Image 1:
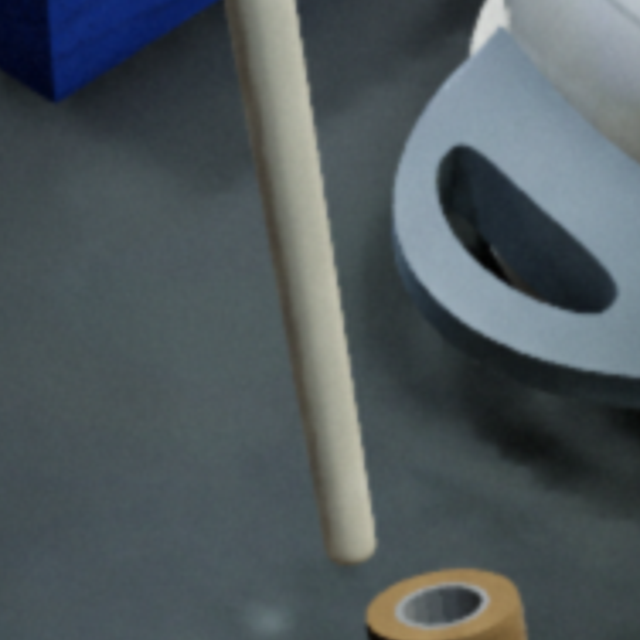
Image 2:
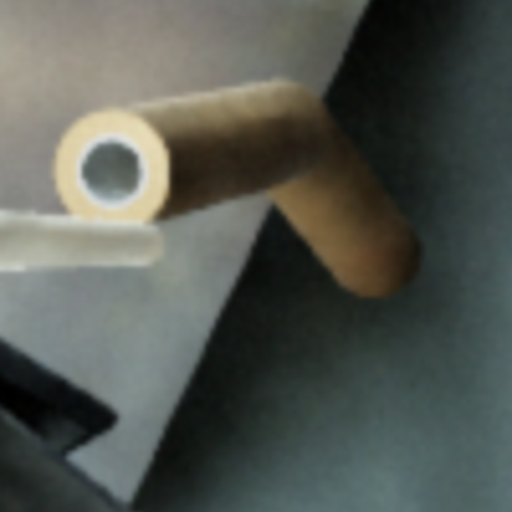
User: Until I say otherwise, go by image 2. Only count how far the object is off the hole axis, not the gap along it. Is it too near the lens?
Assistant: Yes

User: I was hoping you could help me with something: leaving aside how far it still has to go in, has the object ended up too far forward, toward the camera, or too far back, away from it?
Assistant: forward

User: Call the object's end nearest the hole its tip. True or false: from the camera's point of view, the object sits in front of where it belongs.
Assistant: True

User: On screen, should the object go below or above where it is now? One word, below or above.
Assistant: above

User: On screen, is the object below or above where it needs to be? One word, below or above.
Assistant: below

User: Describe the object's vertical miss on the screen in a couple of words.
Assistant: Too far down

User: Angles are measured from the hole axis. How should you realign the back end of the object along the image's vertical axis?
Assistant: Tilt it down

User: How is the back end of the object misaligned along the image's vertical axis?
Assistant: Tilted up

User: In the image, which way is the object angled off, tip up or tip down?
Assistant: Tip down

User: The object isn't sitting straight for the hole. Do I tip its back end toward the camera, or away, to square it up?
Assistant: Away

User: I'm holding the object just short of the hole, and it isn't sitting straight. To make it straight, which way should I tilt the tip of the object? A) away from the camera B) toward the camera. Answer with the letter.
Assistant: B

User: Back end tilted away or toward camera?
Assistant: toward
